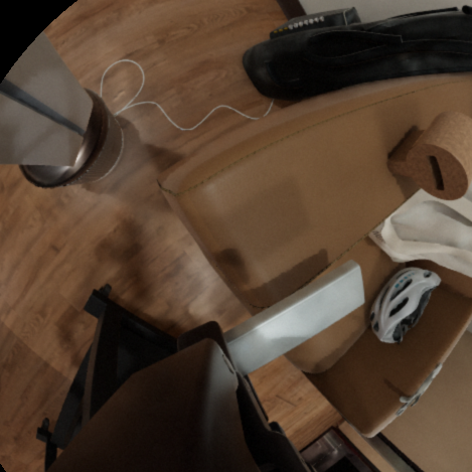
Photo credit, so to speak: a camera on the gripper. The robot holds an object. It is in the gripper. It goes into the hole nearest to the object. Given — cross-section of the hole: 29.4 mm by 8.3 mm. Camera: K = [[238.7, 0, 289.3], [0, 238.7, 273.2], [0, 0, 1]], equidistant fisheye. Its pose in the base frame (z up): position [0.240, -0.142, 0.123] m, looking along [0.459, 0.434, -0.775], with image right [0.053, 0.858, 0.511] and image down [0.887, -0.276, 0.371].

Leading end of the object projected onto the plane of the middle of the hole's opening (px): (437, 173)
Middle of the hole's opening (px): (436, 173)
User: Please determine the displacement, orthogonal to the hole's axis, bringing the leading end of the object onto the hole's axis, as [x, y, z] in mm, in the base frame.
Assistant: [0.0, 0.0, -0.7]
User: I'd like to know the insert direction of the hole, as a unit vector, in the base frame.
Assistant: [-0.61, 0.80, 0.00]
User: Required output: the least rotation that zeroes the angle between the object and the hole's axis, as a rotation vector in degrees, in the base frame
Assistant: [-6, -4, 20]
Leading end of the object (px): (359, 282)
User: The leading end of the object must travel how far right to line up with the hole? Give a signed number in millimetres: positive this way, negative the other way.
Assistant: -0.6
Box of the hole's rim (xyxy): [426, 155, 444, 190]
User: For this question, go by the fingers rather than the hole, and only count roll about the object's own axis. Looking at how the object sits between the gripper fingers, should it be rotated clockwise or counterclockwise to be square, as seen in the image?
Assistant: Counterclockwise
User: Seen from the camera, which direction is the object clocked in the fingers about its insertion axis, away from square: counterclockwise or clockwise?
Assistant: clockwise
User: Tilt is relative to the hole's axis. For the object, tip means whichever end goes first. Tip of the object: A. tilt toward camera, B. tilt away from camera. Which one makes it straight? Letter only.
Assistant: A
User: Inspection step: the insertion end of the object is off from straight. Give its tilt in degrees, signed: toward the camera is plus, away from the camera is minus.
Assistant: -12°
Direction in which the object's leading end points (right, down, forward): [0.86, -0.48, 0.18]
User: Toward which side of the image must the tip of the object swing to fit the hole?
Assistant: Left
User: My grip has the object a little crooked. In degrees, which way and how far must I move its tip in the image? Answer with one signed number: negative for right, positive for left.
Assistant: 17°
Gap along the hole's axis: 94.6 mm
